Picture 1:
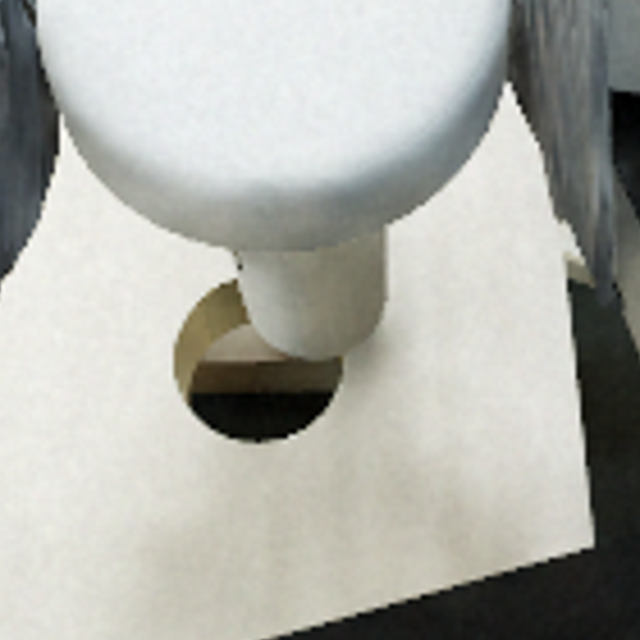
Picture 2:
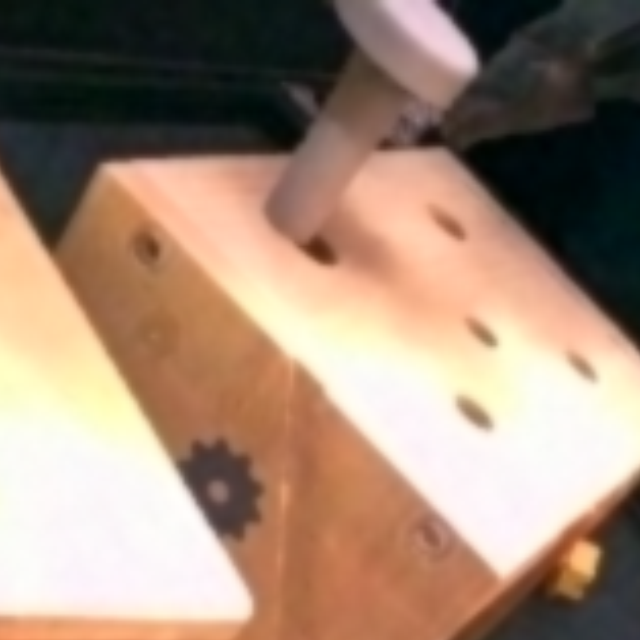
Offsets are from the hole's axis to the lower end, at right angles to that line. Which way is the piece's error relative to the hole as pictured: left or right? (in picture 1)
Right

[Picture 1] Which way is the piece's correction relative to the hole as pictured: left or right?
Left

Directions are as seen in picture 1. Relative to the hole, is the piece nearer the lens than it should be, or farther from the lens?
Farther

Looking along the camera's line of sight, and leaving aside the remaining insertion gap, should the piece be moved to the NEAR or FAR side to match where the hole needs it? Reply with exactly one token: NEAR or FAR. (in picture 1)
NEAR
